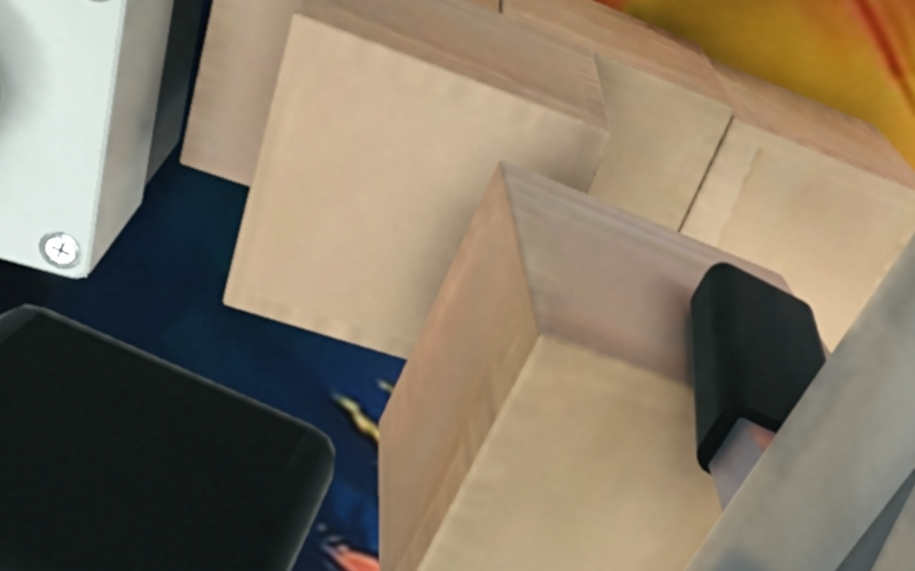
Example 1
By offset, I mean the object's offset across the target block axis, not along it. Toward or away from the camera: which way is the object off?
Away from the camera

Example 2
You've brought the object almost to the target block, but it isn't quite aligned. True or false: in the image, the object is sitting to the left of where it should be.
True

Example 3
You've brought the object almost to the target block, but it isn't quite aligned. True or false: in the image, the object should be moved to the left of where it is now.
False

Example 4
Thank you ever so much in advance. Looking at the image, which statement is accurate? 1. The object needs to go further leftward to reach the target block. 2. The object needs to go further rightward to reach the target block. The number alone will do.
2

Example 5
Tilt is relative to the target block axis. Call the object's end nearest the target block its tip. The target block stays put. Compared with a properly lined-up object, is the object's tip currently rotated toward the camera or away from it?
The tip is rotated 3° toward the camera.

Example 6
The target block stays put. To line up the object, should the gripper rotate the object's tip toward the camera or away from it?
Rotate the tip 3° away from the camera.

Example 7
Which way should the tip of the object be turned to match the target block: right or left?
Right

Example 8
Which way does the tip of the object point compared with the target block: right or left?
Left

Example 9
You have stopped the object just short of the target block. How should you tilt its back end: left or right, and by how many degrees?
Left, 5°

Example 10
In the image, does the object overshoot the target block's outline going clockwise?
Yes.
